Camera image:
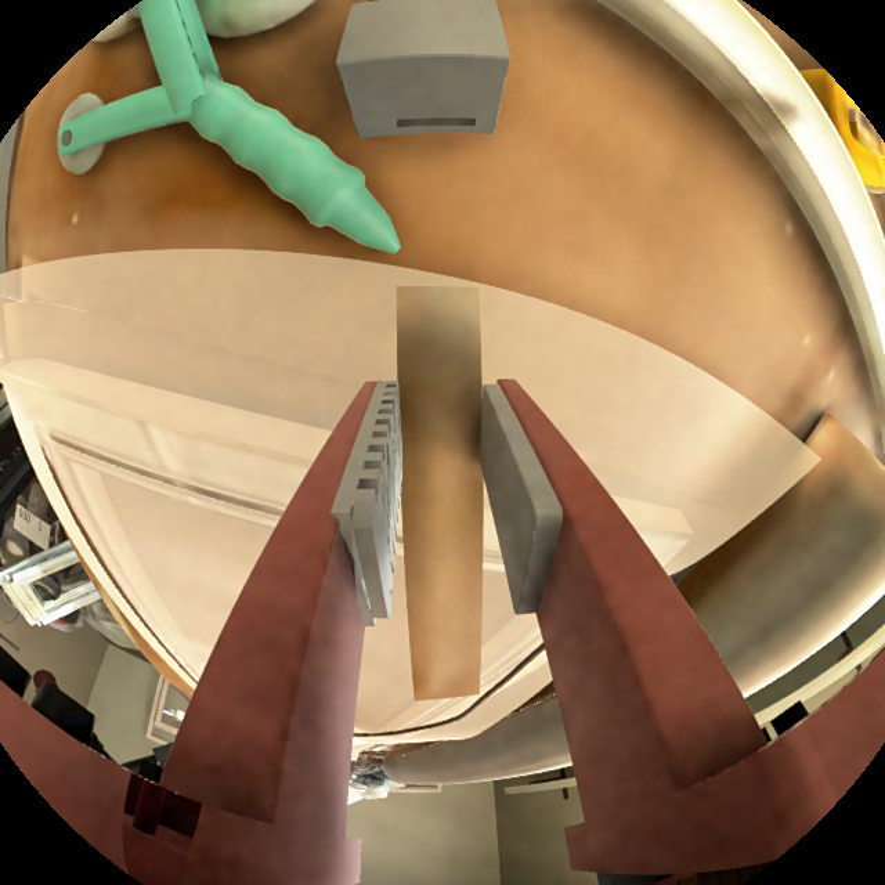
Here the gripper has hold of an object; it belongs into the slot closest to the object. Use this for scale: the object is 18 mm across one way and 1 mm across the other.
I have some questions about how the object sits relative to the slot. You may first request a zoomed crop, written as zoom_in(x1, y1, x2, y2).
zoom_in(140, 0, 690, 550)
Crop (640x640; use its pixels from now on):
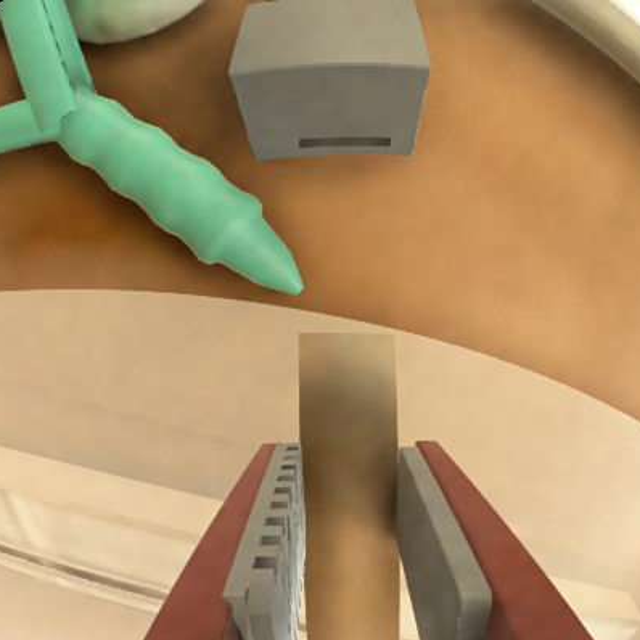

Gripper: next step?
Roll the object 7° counterclockwise, as seen from its back end. Shift the object 3 mm towards the camera. Then guide it straight in.

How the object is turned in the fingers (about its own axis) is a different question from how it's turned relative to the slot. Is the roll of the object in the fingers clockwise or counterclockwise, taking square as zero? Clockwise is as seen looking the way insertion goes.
Clockwise
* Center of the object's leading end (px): (346, 333)
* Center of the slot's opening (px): (344, 141)
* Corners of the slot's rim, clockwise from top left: (297, 139), (391, 137), (389, 146), (298, 148)
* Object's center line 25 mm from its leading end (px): (349, 465)
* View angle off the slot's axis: 45°
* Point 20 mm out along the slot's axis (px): (345, 206)
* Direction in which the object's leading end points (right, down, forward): [-0.02, -1.00, -0.08]
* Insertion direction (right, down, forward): [-0.02, -1.00, -0.08]
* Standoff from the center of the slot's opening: 48 mm
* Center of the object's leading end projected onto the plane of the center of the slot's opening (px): (343, 151)
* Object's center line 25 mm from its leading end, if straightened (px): (349, 465)
